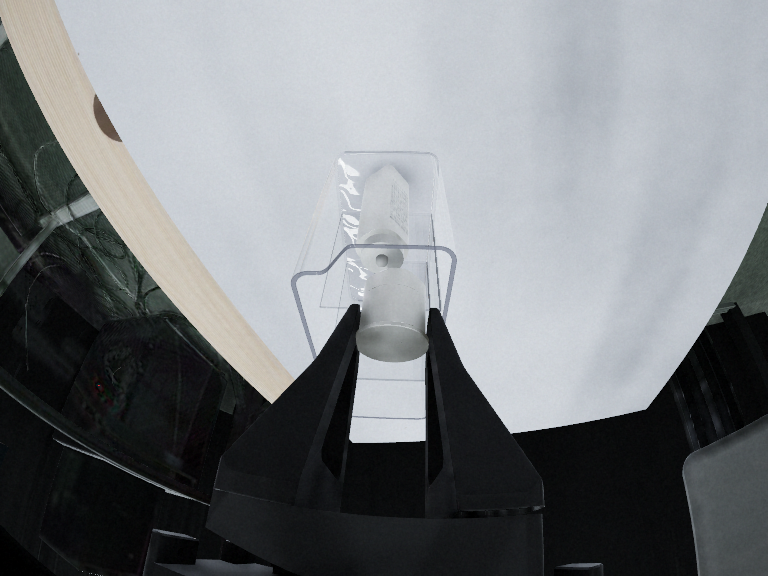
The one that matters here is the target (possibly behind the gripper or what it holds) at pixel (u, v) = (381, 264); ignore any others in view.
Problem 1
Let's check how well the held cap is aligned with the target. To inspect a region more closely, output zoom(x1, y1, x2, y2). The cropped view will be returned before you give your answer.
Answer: zoom(320, 220, 460, 360)
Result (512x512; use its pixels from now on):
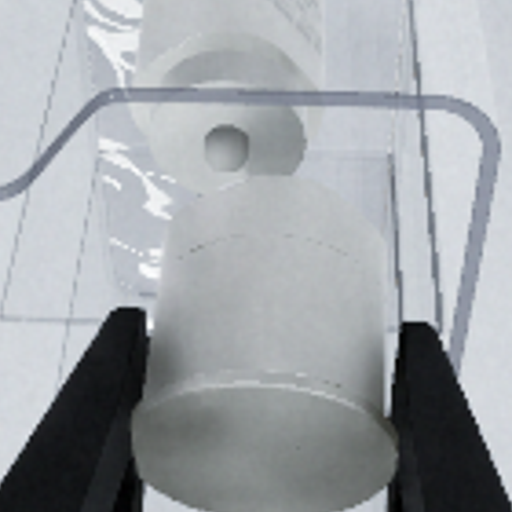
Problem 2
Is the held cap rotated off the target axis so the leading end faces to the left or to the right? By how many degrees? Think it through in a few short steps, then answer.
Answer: Leading end at (274, 249)
20 mm back along its center line: (264, 405)
If it were straight, that would be at (268, 397)
The difference has a component of 3.5 px to the left
At about 10.11 px/mm, that's 3.5 / 10.11 = 0.3 mm
Its back end leans asin(0.3 / 20) = 1° that way, so its leading end points to the right
=> 1 deg right
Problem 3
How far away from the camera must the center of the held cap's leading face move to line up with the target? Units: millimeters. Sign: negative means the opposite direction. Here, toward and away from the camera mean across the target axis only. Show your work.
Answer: Leading end at (274, 249), target at (225, 164)
Gap along the axis ≈ 15.5 mm
Pushed straight on, it lands at (278, 152)
Its miss has a component of 14.4 px nearer to the camera
Scale that way ≈ 6.23 px/mm
Offset = 14.4 / 6.23 = 2.3 mm
=> 2.3
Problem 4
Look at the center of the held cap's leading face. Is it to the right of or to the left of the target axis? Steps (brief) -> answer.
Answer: Leading end at (274, 249), target at (225, 164)
Gap along the axis ≈ 15.5 mm
Pushed straight on, it lands at (278, 152)
Its miss has a component of 52.2 px to the right
Scale that way ≈ 8.5 px/mm
Offset = 52.2 / 8.5 = 6.1 mm
=> Right
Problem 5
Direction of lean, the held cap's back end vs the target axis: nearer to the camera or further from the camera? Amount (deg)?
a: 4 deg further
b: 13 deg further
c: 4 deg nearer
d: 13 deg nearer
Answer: a
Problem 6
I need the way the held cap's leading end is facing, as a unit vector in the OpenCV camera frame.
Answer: [0.07, -0.78, 0.63]
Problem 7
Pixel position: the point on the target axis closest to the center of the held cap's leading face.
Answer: (217, 260)
